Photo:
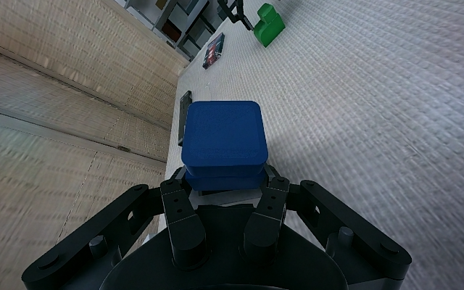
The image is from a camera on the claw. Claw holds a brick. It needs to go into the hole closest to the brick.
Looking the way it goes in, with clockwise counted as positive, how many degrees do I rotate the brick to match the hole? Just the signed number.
-9
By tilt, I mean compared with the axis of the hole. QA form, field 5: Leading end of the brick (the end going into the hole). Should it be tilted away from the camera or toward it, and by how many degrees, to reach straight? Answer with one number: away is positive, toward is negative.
-10°
